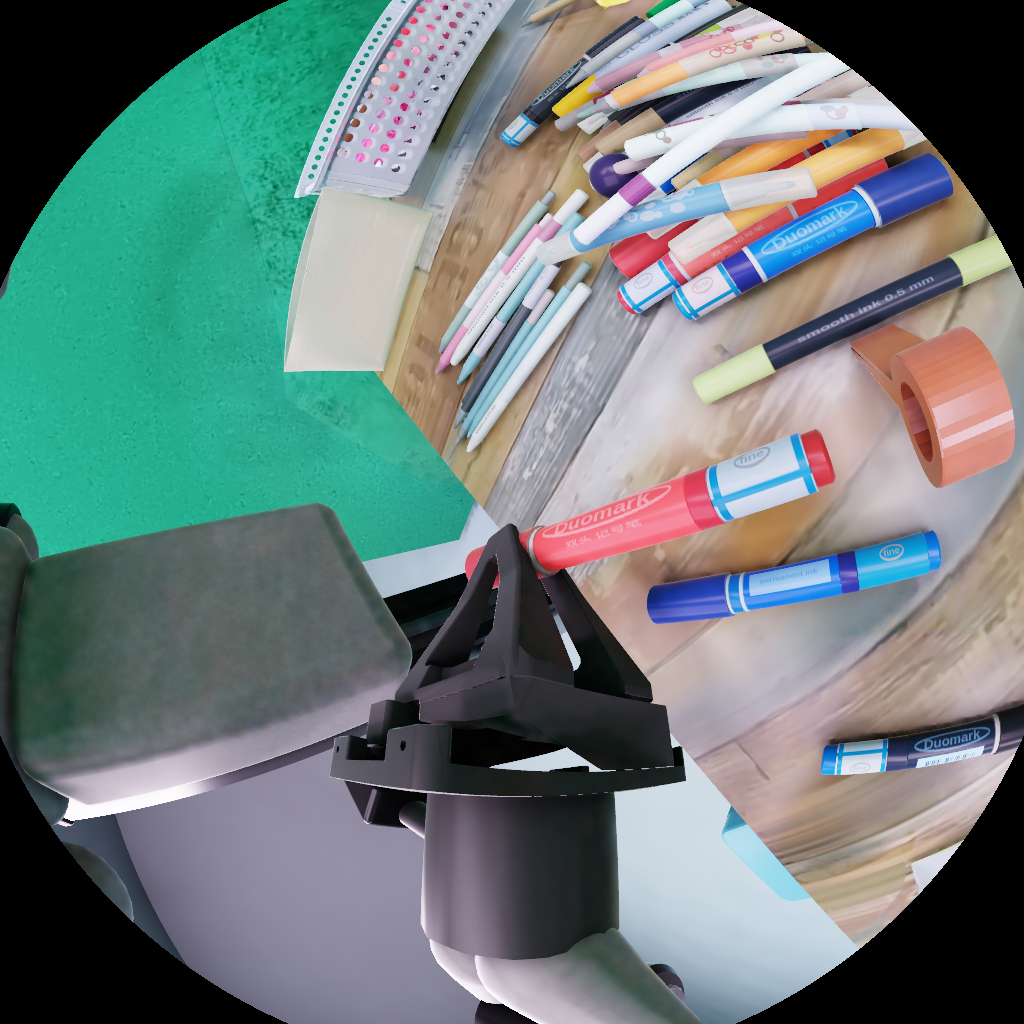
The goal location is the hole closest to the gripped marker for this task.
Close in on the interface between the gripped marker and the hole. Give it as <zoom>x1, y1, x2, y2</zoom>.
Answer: <zoom>560, 210, 1000, 650</zoom>
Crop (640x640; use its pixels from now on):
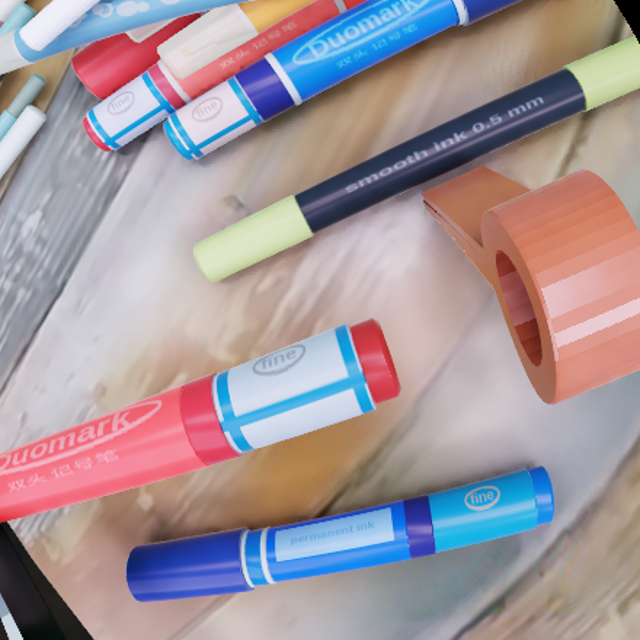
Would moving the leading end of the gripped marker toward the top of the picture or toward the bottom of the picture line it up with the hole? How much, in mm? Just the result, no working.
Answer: Down, 0.5 mm
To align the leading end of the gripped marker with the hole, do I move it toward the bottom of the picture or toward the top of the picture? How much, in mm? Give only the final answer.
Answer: Down, 0.5 mm
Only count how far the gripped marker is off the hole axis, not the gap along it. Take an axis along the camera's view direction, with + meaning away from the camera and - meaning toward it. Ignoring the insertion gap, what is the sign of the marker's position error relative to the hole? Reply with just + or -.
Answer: -
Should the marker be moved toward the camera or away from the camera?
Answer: away from the camera
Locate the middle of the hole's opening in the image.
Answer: [519, 308]
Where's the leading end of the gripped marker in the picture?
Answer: [390, 355]
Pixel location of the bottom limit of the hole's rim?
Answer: [537, 367]
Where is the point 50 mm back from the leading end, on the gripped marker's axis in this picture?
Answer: [155, 438]
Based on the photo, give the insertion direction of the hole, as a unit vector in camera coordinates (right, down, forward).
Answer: [0.62, -0.28, -0.73]
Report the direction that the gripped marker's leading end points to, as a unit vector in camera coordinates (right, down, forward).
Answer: [0.62, -0.28, -0.73]
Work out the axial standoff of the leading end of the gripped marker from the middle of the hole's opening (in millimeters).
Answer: 26.9 mm
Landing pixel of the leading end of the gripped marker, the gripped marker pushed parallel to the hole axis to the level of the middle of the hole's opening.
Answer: [522, 303]
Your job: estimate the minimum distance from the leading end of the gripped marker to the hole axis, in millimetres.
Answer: 3.7 mm
